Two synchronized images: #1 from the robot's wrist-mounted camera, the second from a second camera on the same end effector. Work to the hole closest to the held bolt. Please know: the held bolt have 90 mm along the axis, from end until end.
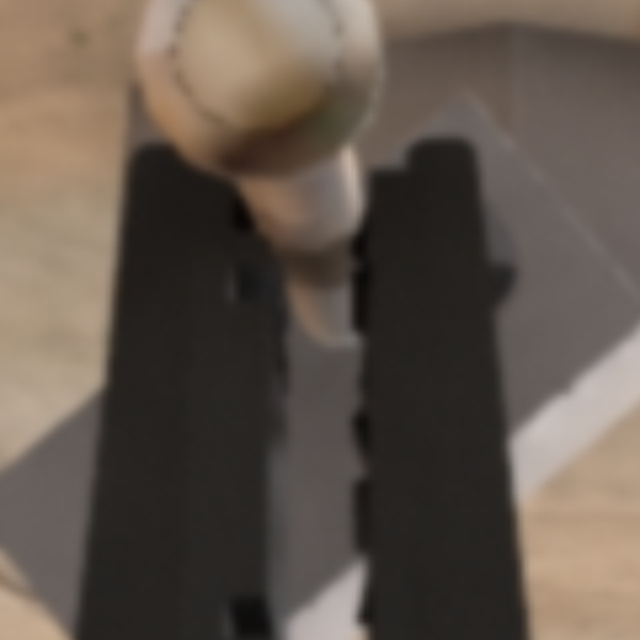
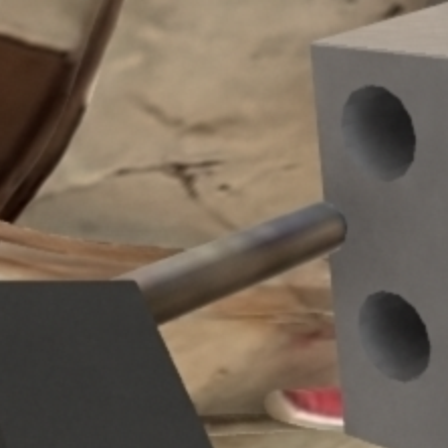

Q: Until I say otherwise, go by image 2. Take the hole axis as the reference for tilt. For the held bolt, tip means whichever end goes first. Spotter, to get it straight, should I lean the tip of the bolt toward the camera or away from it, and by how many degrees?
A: Toward the camera, 6°
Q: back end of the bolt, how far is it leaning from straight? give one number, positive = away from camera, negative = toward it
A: -6°
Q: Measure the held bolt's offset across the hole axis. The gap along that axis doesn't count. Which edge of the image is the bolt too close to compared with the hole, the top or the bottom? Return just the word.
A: bottom
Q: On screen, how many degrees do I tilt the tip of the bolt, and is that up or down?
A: 2°, up
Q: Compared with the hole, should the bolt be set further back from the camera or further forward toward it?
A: Further forward
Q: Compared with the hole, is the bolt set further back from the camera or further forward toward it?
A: Further back
